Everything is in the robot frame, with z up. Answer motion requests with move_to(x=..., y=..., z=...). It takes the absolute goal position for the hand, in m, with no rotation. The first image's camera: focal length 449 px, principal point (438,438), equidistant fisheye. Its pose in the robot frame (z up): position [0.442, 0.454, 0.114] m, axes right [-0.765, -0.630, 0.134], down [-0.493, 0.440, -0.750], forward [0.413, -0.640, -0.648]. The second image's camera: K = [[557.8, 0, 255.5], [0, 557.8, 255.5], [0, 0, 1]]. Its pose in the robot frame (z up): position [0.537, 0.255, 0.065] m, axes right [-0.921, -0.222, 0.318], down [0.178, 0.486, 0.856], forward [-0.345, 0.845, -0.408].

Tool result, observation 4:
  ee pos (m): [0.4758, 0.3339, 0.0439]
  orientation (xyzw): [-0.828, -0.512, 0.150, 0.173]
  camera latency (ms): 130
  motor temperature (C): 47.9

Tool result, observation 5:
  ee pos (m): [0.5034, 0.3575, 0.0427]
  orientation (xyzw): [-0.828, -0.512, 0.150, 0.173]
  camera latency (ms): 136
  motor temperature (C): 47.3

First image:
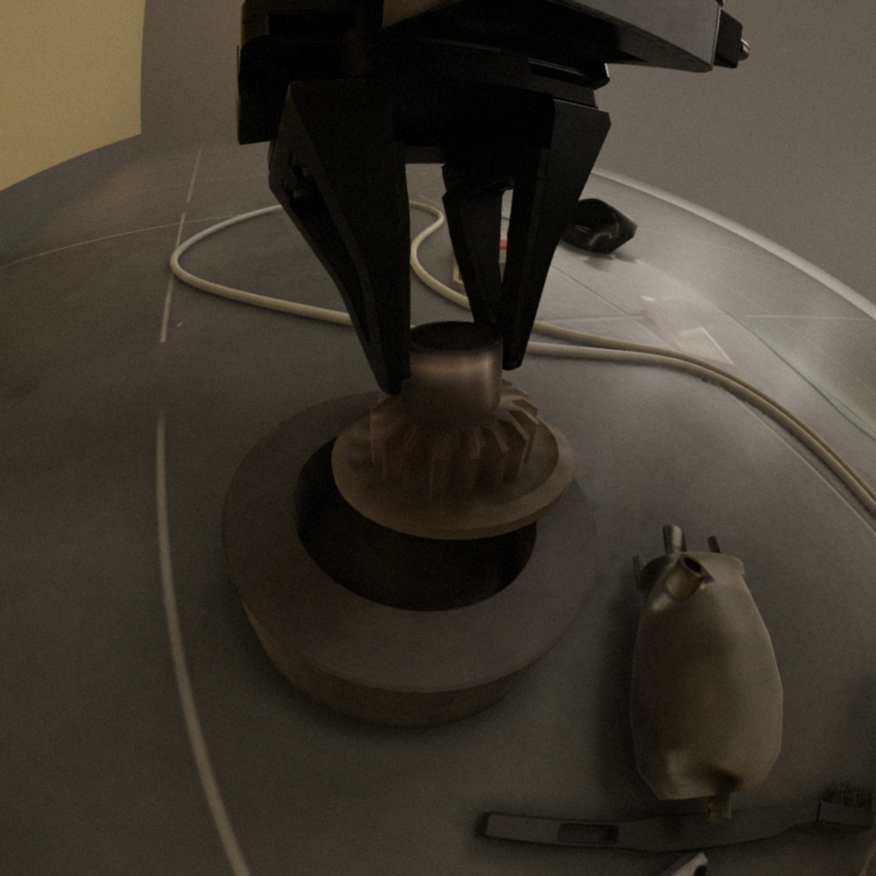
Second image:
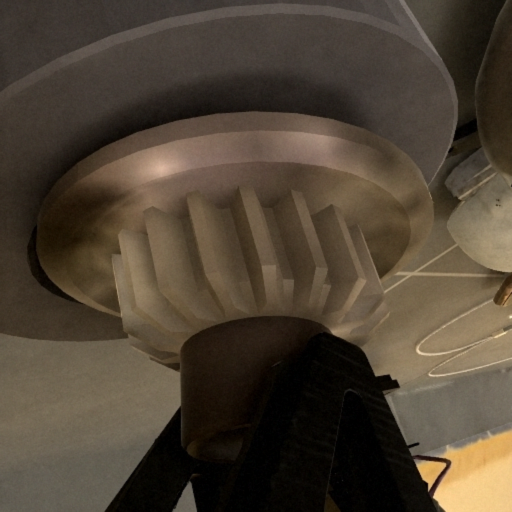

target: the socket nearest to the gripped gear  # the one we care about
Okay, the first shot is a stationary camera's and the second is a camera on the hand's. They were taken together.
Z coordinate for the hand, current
0.0427 m
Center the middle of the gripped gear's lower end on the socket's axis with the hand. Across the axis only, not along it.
move_to(x=0.5047, y=0.3729, z=0.0427)
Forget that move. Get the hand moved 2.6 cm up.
move_to(x=0.5034, y=0.3575, z=0.0687)
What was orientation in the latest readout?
[-0.828, -0.512, 0.150, 0.173]
